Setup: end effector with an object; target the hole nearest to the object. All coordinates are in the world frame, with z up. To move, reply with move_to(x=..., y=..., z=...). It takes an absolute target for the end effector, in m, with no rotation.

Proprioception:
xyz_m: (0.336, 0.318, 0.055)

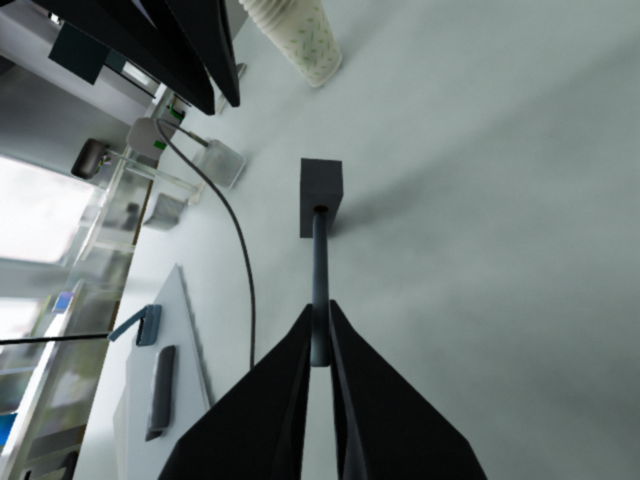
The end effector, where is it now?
(0.336, 0.318, 0.055)
